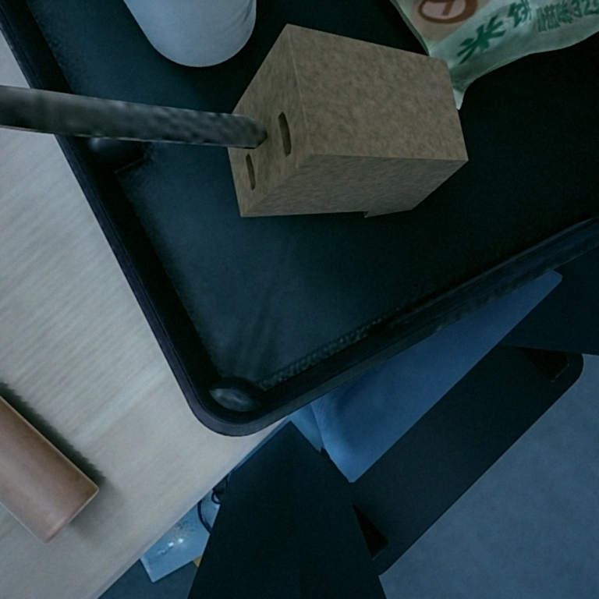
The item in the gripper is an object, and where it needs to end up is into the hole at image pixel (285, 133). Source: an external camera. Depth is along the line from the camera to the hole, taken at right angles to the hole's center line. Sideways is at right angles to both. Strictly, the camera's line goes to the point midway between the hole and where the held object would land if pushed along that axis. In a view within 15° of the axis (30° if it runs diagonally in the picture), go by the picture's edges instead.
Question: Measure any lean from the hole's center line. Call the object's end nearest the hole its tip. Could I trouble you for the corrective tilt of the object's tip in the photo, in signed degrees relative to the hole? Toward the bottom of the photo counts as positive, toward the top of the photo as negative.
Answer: -2°
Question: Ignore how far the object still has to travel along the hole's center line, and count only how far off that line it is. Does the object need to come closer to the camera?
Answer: Yes.
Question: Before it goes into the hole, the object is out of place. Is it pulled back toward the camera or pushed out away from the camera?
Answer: Pushed out
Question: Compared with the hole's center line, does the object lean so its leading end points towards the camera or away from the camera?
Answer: Away
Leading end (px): [265, 133]
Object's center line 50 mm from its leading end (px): [73, 113]
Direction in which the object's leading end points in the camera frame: [0.82, -0.15, 0.56]
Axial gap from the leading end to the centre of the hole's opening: 1.1 mm
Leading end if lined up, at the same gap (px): [281, 133]
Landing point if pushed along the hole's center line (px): [268, 133]
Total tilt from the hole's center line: 4°
